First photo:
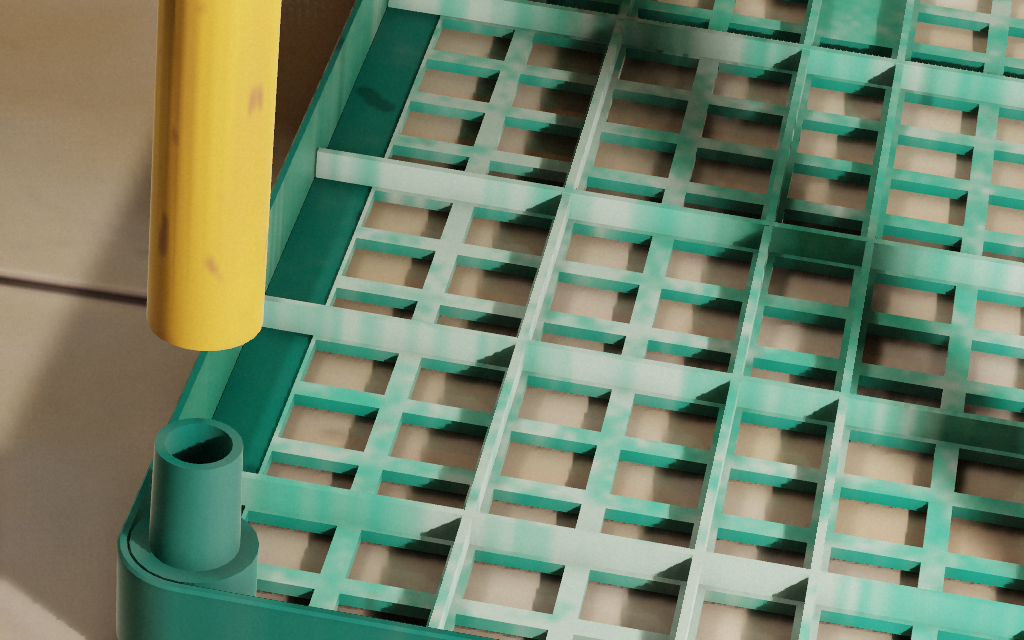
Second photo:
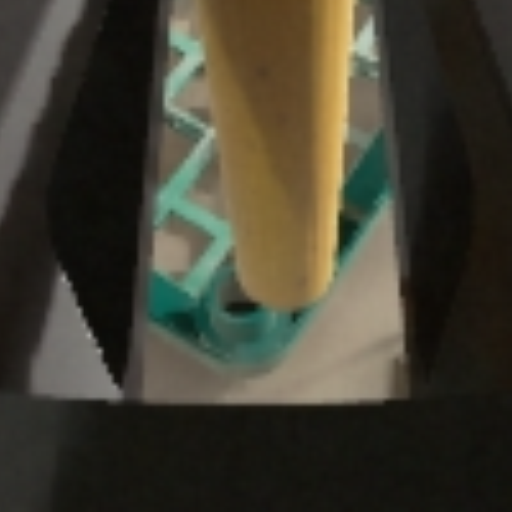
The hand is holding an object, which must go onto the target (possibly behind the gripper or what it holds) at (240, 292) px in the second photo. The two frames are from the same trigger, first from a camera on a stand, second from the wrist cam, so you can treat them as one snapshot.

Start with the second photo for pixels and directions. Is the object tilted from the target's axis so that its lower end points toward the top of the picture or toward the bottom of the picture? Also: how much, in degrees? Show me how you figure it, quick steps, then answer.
Lower end at (285, 268)
50 mm back along its center line: (282, 188)
If it were straight, that would be at (287, 190)
The difference has a component of 2.1 px toward the top of the picture
At about 5.2 px/mm, that's 2.1 / 5.2 = 0.4 mm
Its top leans asin(0.4 / 50) = 0° that way
Answer: 0 deg
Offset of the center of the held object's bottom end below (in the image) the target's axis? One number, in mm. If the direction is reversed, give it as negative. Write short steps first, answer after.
Lower end at (285, 268), target at (240, 292)
Gap along the axis ≈ 33.7 mm
Pushed straight on, it lands at (284, 306)
Its miss has a component of 14.4 px toward the bottom of the picture
Scale that way ≈ 3.89 px/mm
Offset = 14.4 / 3.89 = 3.7 mm
Answer: 3.7
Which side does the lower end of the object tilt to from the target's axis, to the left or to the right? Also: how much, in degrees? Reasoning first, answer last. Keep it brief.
Lower end at (285, 268)
50 mm back along its center line: (282, 188)
If it were straight, that would be at (287, 190)
The difference has a component of 4.9 px to the left
At about 5.9 px/mm, that's 4.9 / 5.9 = 0.8 mm
Its top leans asin(0.8 / 50) = 1° that way, so its lower end points to the right
Answer: right, 1 deg
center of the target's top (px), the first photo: (198, 443)
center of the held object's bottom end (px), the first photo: (204, 318)
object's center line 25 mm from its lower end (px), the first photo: (210, 191)
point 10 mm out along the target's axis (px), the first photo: (200, 397)
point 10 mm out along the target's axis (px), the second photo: (239, 282)
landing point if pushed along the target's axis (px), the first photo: (197, 479)
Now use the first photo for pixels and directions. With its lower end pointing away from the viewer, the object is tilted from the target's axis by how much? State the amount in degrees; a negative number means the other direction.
-1
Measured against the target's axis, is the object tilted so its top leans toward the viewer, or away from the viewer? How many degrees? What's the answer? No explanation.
away, 1 deg
